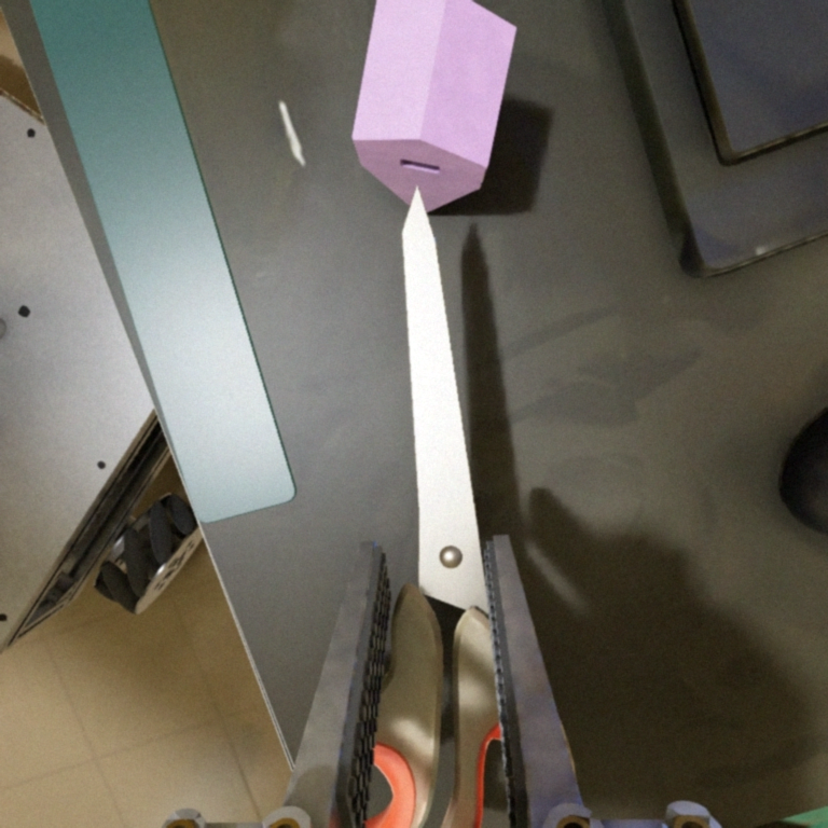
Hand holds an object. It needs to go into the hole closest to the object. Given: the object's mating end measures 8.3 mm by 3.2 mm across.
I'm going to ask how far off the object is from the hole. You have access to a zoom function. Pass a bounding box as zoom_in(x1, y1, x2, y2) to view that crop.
zoom_in(350, 140, 520, 310)
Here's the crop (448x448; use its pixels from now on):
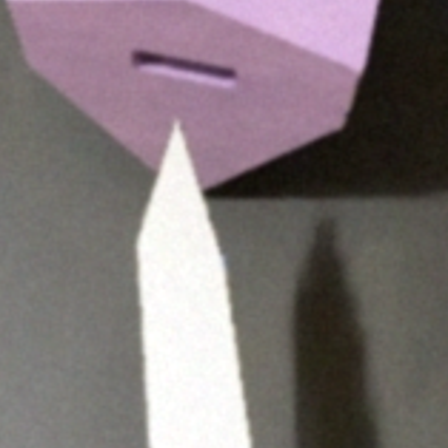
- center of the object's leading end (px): (177, 118)
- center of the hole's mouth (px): (184, 69)
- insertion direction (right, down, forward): [0.20, -0.97, -0.11]
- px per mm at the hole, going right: 9.2
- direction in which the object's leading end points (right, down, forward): [-0.03, -0.99, -0.11]
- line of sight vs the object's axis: 74°
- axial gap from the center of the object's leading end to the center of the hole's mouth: 6 mm
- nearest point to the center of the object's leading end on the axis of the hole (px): (173, 123)
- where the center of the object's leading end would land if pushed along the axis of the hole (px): (188, 62)
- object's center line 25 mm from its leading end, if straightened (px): (132, 348)

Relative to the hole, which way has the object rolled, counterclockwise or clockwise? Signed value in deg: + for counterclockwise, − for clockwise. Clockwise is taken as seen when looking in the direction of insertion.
3

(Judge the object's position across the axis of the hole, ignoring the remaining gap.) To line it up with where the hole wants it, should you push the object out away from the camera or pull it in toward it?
Push out

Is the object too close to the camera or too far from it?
Too close

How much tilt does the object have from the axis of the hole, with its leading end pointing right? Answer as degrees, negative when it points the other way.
-13

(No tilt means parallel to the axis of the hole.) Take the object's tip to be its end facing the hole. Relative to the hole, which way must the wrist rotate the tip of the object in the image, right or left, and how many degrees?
Right, 13 degrees

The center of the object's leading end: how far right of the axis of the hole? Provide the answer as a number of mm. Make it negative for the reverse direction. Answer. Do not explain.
0
